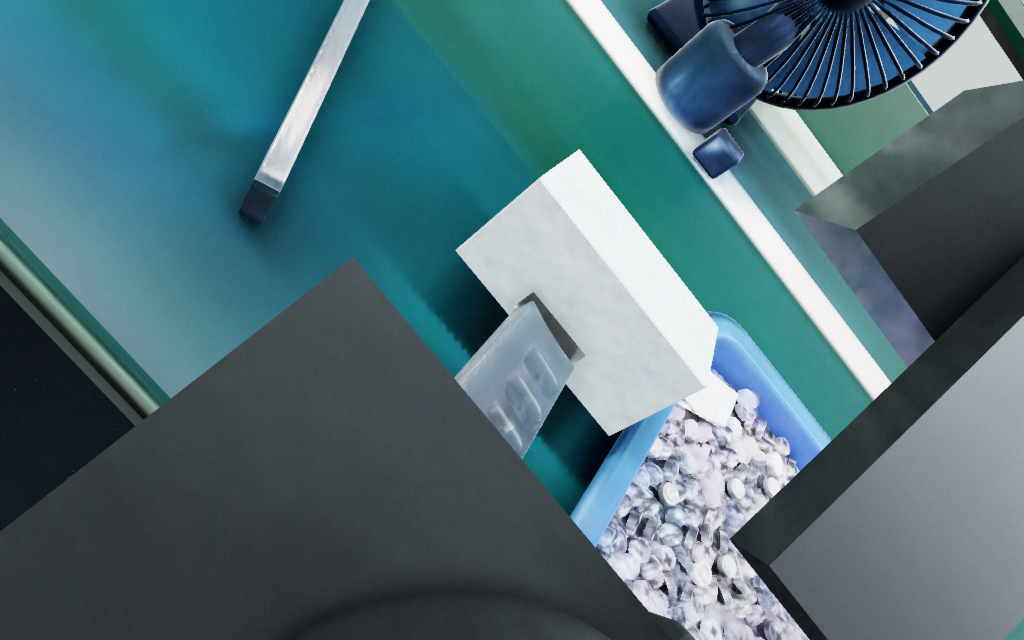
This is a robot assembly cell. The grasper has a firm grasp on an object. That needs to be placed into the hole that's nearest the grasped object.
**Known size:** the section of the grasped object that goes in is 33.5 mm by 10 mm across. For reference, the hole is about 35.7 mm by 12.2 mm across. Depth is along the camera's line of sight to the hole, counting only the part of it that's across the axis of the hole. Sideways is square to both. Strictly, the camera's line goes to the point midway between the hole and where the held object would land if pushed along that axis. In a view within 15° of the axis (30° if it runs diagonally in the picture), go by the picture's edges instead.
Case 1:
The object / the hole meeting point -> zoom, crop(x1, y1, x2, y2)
crop(430, 230, 670, 470)
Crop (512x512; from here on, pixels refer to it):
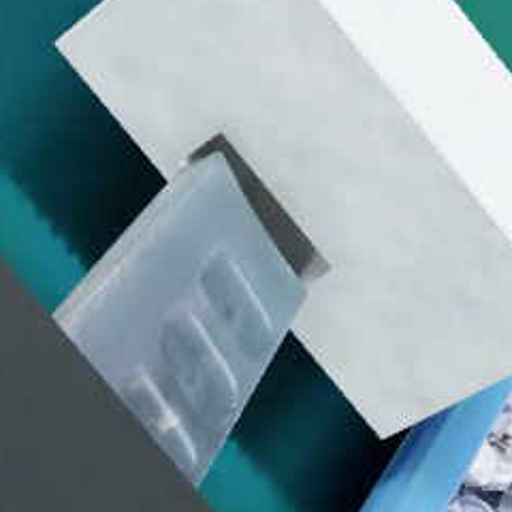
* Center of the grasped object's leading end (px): (244, 231)
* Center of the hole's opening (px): (255, 215)
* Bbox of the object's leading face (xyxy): [179, 148, 310, 310]
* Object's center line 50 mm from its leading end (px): (147, 369)
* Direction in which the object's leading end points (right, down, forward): [0.36, -0.42, 0.84]
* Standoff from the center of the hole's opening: 12.0 mm
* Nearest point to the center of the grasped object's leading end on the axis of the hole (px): (236, 242)
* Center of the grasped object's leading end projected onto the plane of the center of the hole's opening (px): (263, 204)

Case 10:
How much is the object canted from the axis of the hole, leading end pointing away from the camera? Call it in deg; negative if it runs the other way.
0.1

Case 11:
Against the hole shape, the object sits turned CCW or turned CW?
CW

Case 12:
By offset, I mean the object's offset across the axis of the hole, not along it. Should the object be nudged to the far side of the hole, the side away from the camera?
Yes
